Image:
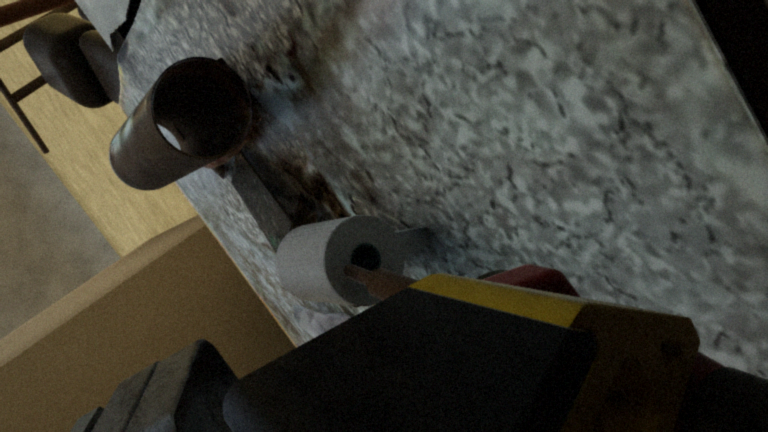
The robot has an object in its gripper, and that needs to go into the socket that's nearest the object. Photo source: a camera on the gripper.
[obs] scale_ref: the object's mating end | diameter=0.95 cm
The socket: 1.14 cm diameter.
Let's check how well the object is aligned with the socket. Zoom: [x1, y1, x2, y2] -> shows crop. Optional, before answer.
[300, 200, 450, 350]
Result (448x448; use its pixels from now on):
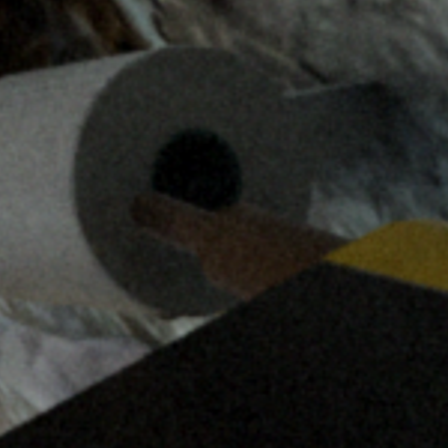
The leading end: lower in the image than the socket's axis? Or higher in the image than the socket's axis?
lower
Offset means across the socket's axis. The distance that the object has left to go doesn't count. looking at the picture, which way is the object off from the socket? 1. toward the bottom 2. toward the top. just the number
1
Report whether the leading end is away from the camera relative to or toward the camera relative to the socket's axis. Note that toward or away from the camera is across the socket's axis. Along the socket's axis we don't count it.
toward
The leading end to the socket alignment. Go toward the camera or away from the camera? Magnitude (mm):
away, 10 mm
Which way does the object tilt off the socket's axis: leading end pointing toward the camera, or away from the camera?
away
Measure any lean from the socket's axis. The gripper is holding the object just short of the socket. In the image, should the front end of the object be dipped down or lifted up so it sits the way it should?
down
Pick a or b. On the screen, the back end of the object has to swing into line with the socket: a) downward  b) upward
b
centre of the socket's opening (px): (197,179)
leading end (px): (128,203)
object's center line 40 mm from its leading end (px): (272,260)
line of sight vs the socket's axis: 27°
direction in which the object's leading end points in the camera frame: [-0.43, -0.07, 0.90]
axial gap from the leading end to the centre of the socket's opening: 1 mm
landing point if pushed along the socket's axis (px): (126,203)
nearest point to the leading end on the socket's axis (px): (199,179)
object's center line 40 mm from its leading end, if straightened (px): (291,201)
